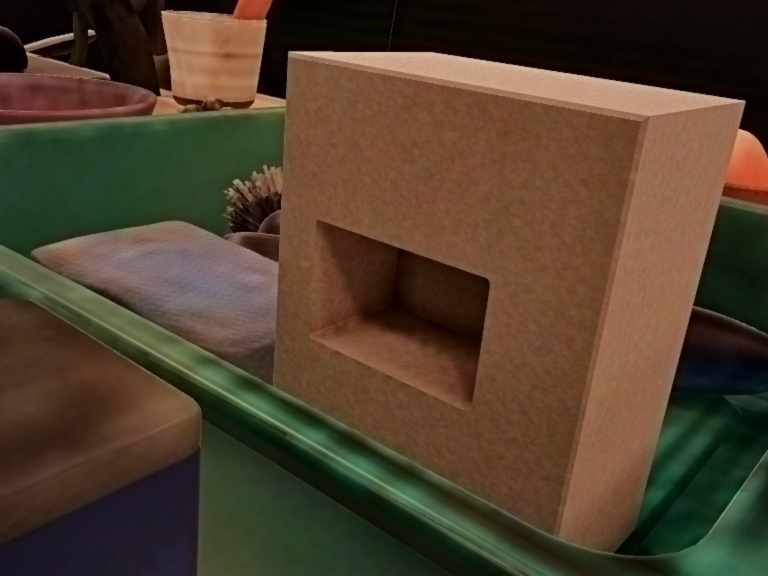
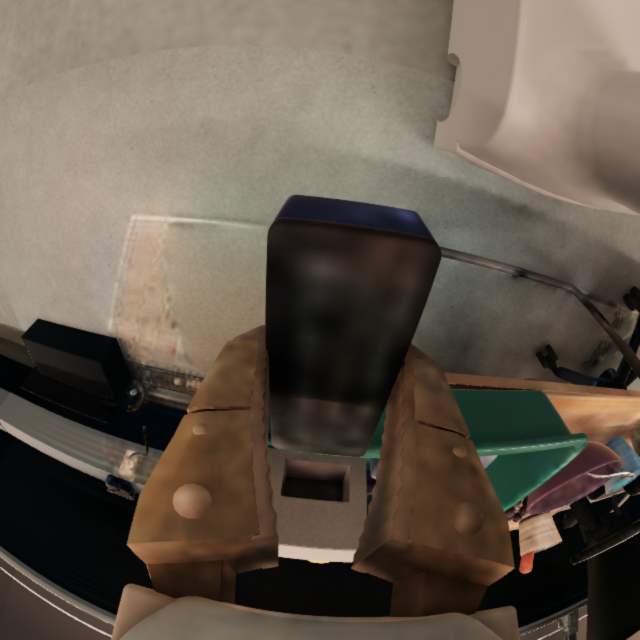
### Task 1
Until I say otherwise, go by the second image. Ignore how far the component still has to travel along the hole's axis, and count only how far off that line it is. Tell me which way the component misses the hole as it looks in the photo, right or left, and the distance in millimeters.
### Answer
Left, 4 millimeters
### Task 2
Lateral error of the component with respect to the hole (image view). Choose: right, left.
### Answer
Left
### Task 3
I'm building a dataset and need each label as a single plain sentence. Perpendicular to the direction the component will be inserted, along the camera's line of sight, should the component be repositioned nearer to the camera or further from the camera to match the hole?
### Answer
It should be repositioned further from the camera.
